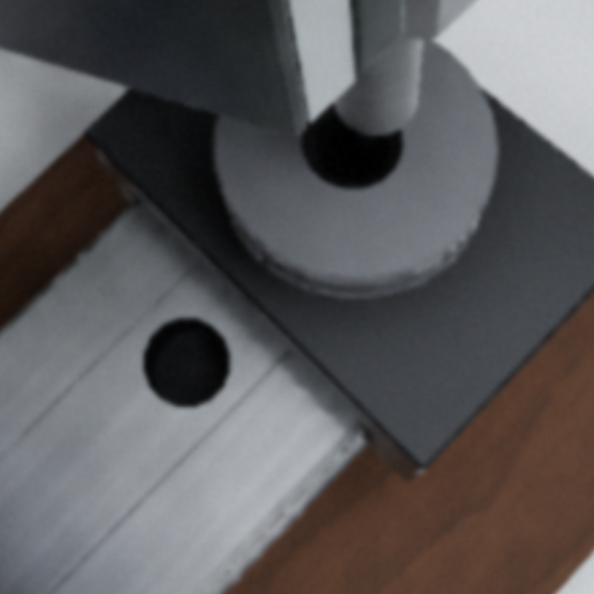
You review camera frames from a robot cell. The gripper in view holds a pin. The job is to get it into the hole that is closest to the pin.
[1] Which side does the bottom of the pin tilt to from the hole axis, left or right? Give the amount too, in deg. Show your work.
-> Bottom at (375, 101)
10 mm back along its center line: (374, 46)
If it were straight, that would be at (380, 47)
The difference has a component of 5.6 px left
At about 15.48 px/mm, that's 5.6 / 15.48 = 0.4 mm
Its top leans asin(0.4 / 10) = 2° that way, so its bottom points right
So: right, 2 deg
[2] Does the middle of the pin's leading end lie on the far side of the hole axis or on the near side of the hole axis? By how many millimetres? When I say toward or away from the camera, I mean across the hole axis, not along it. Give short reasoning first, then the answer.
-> Bottom at (375, 101), hole at (351, 141)
Gap along the axis ≈ 12.6 mm
Pushed straight in, it lands at (370, 155)
Its miss has a component of 13.2 px to the near side
Scale that way ≈ 11.05 px/mm
Offset = 13.2 / 11.05 = 1.2 mm
So: near side, 1.2 mm
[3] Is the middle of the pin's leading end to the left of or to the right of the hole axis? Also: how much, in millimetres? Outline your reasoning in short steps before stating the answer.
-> Bottom at (375, 101), hole at (351, 141)
Gap along the axis ≈ 12.6 mm
Pushed straight in, it lands at (370, 155)
Its miss has a component of 20.0 px right
Scale that way ≈ 11.98 px/mm
Offset = 20.0 / 11.98 = 1.7 mm
So: right, 1.7 mm
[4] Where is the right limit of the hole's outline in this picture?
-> (395, 144)
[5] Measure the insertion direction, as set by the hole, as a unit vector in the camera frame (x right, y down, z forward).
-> [0.18, 0.39, 0.90]
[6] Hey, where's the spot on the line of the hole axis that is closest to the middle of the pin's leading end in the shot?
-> (353, 85)
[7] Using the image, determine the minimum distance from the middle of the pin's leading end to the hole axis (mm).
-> 2.0 mm
